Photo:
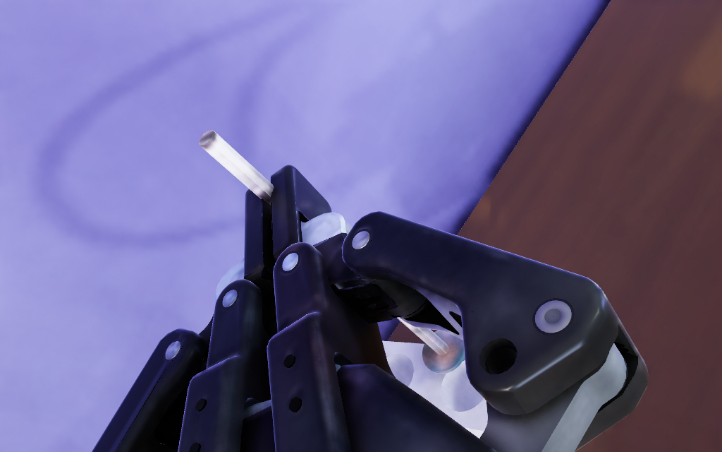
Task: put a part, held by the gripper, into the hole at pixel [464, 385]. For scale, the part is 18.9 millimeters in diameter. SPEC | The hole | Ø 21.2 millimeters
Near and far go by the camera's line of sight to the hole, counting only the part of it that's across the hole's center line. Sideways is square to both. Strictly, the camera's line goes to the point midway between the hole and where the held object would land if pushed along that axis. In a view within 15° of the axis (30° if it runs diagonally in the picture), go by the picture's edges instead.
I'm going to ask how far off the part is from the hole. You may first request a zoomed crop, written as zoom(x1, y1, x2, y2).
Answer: zoom(360, 270, 540, 450)
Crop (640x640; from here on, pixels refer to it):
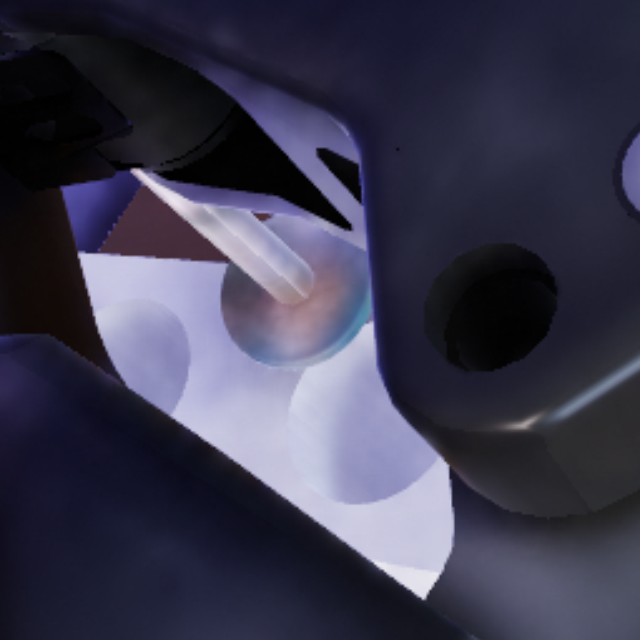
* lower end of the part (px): (301, 290)
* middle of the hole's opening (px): (370, 410)
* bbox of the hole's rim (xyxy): [287, 321, 458, 504]
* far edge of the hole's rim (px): (313, 359)
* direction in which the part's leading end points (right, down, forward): [0.54, 0.53, 0.66]
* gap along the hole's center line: 7 mm
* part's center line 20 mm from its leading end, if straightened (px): (205, 205)
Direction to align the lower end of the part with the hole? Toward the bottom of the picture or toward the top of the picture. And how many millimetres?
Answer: down, 5 mm
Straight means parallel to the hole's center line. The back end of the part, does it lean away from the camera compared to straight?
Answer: No
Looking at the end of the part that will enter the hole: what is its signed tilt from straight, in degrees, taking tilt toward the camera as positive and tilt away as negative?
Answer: -7°
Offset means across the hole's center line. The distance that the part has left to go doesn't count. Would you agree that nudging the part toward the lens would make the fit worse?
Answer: No
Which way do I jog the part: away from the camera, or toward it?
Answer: toward
